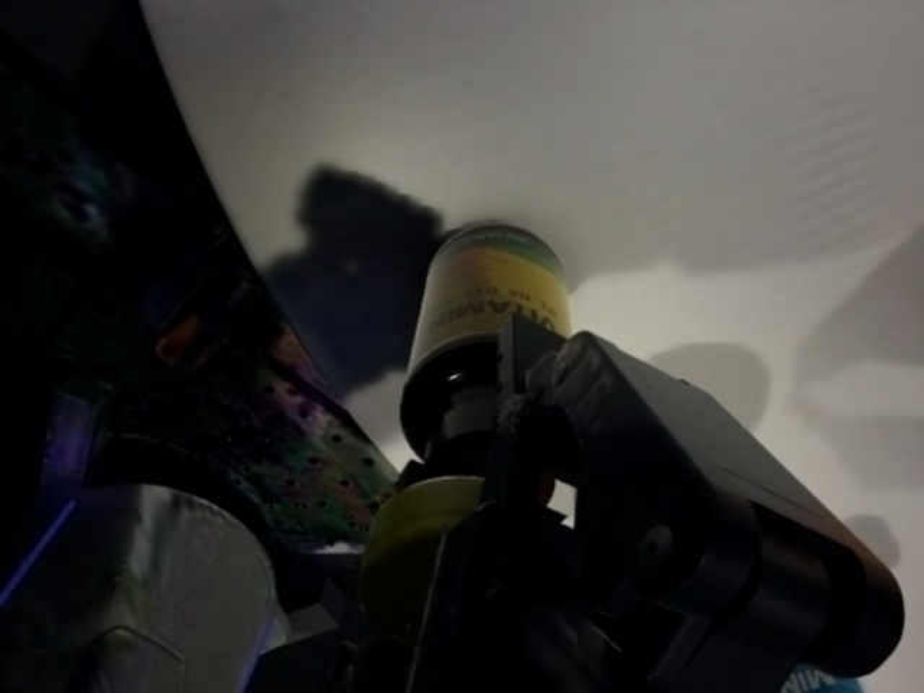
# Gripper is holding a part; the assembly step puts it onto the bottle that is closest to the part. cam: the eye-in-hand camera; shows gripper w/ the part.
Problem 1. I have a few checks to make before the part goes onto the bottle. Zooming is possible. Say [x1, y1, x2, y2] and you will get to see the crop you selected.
[250, 300, 580, 630]
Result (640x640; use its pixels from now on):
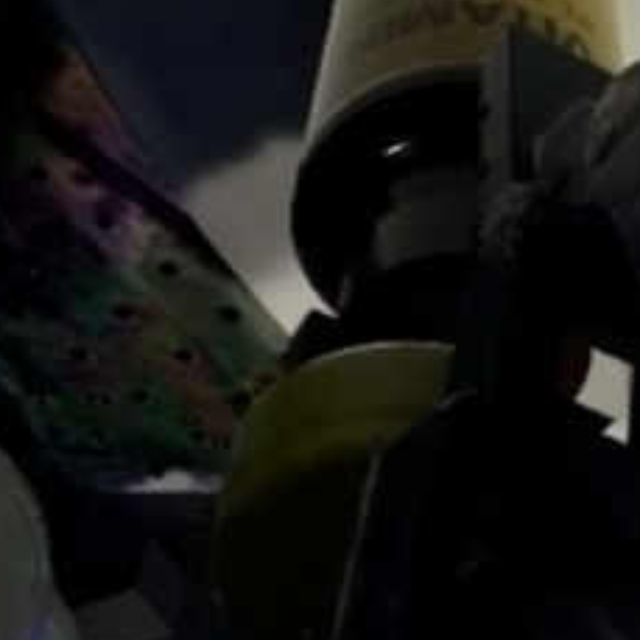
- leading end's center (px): (413,477)
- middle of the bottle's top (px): (461,353)
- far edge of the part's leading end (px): (408,594)
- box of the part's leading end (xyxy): [231, 341, 596, 595]
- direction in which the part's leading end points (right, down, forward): [0.04, -0.54, 0.84]

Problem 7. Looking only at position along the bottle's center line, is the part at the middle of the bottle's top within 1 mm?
no
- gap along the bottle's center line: 24.8 mm
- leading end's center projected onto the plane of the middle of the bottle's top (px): (424,321)

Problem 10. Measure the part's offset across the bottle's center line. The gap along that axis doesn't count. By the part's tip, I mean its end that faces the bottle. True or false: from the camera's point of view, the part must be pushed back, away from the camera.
True

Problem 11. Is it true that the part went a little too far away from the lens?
No
